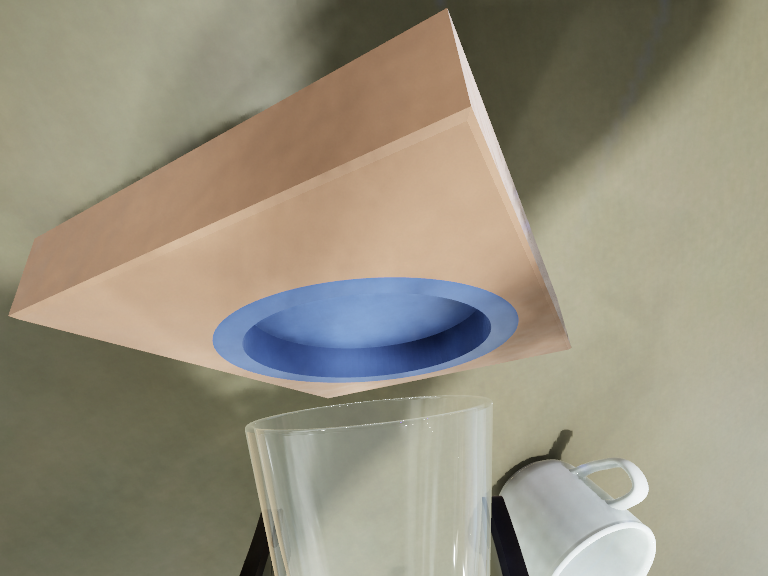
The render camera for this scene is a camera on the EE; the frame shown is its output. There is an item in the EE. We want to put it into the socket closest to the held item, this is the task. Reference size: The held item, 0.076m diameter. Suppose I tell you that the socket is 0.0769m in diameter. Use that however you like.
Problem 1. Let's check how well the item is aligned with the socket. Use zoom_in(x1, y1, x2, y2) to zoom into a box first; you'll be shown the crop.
zoom_in(110, 156, 530, 576)
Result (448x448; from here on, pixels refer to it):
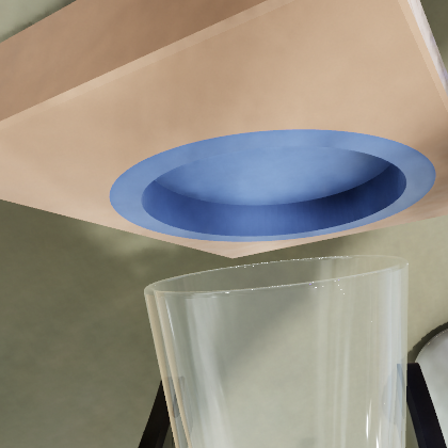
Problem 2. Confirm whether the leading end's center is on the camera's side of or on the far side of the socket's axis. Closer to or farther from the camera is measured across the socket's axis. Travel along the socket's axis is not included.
far side
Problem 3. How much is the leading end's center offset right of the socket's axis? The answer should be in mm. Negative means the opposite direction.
-0.9
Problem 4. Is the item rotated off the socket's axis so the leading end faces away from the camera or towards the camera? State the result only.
towards
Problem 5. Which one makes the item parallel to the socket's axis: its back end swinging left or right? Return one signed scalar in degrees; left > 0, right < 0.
1
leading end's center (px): (277, 270)
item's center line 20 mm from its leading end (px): (284, 341)
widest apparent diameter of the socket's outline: 266 px
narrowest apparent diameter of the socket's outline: 88 px
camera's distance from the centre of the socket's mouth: 13.5 cm
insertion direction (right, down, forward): [-0.08, -0.89, 0.44]
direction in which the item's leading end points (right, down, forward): [-0.10, -0.98, 0.19]
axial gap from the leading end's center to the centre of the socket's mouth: 18.2 mm
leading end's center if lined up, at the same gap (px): (280, 264)
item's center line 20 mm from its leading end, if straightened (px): (282, 343)
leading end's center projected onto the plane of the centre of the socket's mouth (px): (274, 211)
